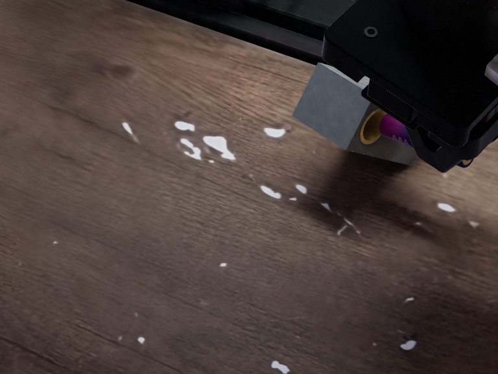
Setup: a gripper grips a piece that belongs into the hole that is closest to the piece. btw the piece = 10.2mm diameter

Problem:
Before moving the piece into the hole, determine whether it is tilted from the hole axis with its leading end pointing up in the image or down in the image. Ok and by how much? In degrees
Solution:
down, 8 degrees
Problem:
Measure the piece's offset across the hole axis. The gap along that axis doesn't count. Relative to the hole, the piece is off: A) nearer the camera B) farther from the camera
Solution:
B
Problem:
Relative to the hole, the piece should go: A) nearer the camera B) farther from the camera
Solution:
A
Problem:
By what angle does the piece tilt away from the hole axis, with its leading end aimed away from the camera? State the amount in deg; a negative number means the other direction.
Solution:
3
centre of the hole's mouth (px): (374, 126)
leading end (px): (385, 123)
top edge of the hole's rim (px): (383, 112)
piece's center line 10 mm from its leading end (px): (404, 131)
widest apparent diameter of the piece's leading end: 24 px
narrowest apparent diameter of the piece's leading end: 14 px
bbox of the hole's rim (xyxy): [363, 111, 385, 140]
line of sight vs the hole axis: 58 degrees
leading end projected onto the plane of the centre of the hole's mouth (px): (384, 122)
